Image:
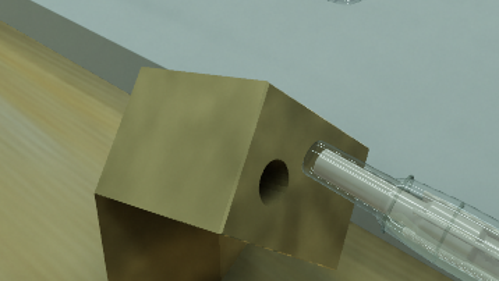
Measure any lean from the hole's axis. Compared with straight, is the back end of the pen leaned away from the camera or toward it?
Away from the camera
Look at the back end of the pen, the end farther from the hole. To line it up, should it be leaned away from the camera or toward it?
Toward it
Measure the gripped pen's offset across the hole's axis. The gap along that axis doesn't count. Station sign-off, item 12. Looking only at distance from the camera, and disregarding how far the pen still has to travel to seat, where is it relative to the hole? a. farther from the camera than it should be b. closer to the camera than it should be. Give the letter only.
a
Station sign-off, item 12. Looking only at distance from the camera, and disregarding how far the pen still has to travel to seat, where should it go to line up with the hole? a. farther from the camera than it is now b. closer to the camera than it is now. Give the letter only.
b
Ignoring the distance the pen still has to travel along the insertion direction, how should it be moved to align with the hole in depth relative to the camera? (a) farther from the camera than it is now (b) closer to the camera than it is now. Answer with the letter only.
b
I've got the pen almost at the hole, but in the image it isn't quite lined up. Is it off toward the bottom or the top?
top
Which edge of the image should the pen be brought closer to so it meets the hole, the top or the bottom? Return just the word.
bottom
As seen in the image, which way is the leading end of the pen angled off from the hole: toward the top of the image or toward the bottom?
top
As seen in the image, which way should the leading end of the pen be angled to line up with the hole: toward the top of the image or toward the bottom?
bottom
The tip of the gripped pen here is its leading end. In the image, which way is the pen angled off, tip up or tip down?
Tip up
